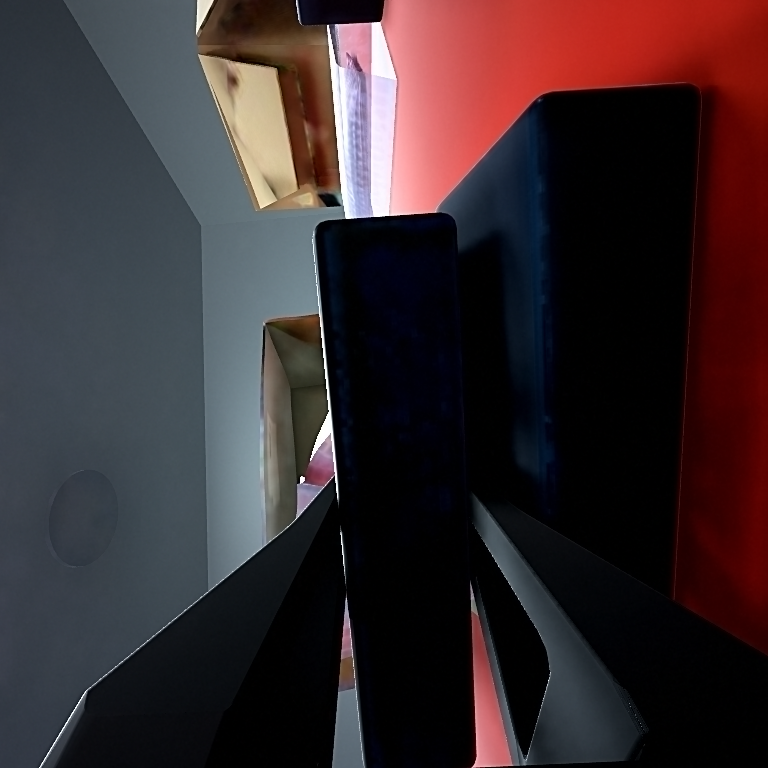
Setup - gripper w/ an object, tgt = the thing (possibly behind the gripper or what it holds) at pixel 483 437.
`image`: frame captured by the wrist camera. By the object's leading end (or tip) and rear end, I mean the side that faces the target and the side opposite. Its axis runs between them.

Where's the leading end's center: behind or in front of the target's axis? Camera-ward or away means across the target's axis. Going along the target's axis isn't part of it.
Behind
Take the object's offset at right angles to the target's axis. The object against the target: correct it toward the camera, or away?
toward the camera
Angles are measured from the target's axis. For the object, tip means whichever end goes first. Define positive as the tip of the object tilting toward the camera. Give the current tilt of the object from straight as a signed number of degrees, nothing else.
4
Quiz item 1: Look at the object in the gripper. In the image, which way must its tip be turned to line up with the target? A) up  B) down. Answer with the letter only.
A
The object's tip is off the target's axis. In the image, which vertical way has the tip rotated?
Down
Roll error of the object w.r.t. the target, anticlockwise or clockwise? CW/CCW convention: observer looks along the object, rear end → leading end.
Anticlockwise
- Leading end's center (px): (445, 472)
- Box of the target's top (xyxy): [432, 93, 553, 755]
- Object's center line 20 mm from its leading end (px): (389, 476)
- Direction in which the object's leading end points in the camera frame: [1.00, -0.07, 0.01]
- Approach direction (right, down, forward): [0.99, -0.14, 0.09]
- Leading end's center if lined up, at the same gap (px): (452, 442)
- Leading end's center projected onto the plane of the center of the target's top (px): (472, 467)
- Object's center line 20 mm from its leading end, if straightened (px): (390, 481)
